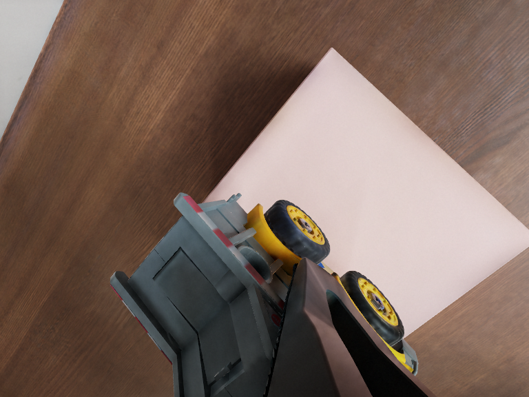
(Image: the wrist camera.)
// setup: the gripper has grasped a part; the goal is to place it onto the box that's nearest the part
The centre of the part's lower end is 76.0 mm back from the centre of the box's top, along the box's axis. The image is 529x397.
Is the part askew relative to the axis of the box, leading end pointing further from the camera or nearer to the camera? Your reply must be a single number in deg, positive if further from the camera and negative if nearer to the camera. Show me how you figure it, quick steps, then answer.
Leading end at (299, 291)
50 mm back along its center line: (264, 345)
If it were straight, that would be at (289, 369)
The difference has a component of 19.2 px nearer to the camera
At about 2.44 px/mm, that's 19.2 / 2.44 = 7.9 mm
Its rear end leans asin(7.9 / 50) = 9° that way, so its leading end points further from the camera
Answer: 9
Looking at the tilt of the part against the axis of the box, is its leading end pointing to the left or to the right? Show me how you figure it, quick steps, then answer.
Leading end at (299, 291)
50 mm back along its center line: (264, 345)
If it were straight, that would be at (289, 369)
The difference has a component of 25.7 px to the left
At about 2.9 px/mm, that's 25.7 / 2.9 = 8.9 mm
Its rear end leans asin(8.9 / 50) = 10° that way, so its leading end points to the right
Answer: right
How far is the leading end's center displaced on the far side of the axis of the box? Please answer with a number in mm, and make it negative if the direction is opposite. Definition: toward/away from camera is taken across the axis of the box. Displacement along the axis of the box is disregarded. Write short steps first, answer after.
Leading end at (299, 291), box at (334, 241)
Gap along the axis ≈ 76.0 mm
Pushed straight on, it lands at (306, 234)
Its miss has a component of 6.3 px nearer to the camera
Scale that way ≈ 1.31 px/mm
Offset = 6.3 / 1.31 = 4.8 mm
Answer: -4.8
